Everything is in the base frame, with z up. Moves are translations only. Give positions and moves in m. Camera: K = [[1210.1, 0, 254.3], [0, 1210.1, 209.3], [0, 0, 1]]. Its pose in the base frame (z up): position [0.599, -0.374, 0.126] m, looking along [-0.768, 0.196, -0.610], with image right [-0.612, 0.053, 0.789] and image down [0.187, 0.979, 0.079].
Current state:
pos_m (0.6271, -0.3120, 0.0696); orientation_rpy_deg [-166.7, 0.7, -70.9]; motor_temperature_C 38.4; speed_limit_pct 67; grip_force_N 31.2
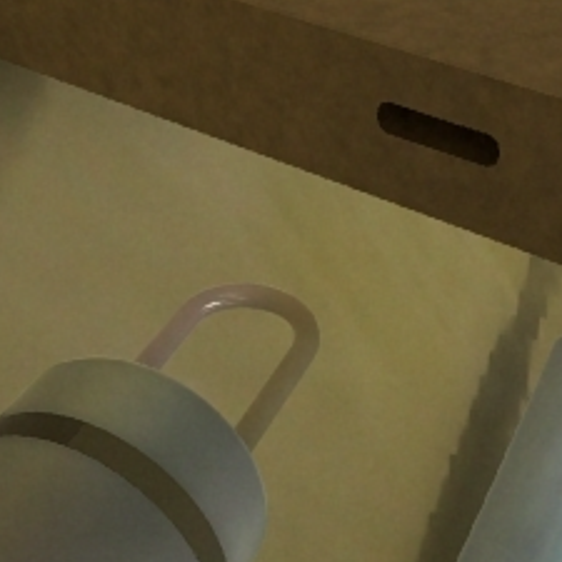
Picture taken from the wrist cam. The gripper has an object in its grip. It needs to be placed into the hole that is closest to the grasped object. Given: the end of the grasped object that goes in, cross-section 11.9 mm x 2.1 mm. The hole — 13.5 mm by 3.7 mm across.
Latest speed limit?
67%

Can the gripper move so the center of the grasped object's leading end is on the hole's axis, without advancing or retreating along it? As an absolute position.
(0.6267, -0.3108, 0.0685)
